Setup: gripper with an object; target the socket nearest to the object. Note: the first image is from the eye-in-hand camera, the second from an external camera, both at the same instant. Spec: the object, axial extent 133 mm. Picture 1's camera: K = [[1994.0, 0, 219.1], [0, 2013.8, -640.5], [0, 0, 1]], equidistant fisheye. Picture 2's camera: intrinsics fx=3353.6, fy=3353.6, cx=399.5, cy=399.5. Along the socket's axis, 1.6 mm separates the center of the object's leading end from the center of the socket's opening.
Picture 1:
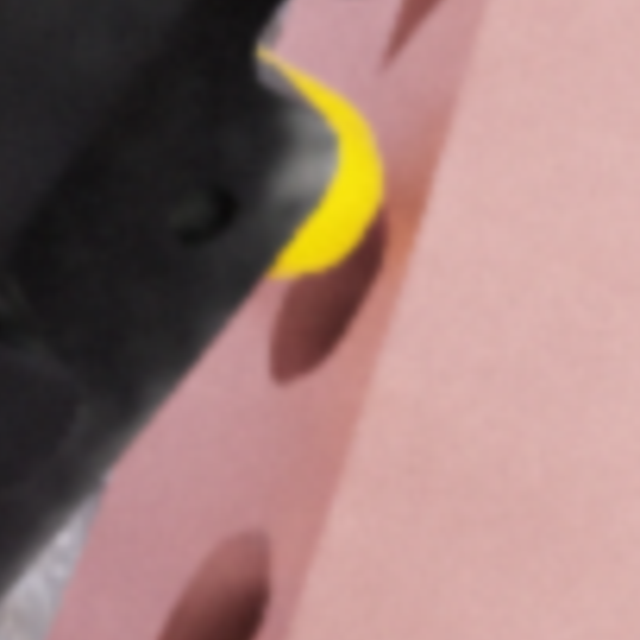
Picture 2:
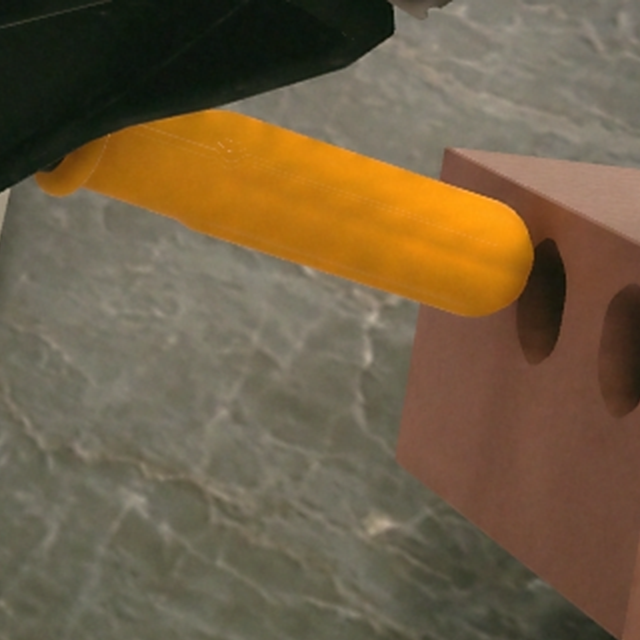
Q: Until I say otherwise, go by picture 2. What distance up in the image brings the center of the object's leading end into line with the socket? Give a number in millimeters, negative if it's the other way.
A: -4.0

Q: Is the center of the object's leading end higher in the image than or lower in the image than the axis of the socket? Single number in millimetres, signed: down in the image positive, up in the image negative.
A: -4.0

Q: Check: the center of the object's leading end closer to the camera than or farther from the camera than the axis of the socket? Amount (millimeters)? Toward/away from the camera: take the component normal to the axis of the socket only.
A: farther, 5.2 mm

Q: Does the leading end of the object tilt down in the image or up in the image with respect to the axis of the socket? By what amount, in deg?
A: down, 11 deg

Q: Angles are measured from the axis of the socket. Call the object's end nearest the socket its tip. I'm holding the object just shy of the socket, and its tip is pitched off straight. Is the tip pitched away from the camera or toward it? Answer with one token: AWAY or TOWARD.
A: AWAY
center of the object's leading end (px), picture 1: [348, 215]
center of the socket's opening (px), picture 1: [327, 290]
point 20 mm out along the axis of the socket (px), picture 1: [126, 183]
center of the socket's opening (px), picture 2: [540, 302]
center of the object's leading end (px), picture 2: [519, 271]
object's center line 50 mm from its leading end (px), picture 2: [212, 170]
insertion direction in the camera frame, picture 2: [0.94, 0.08, 0.34]
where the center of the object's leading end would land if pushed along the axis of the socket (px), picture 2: [530, 272]
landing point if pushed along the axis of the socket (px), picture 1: [364, 223]
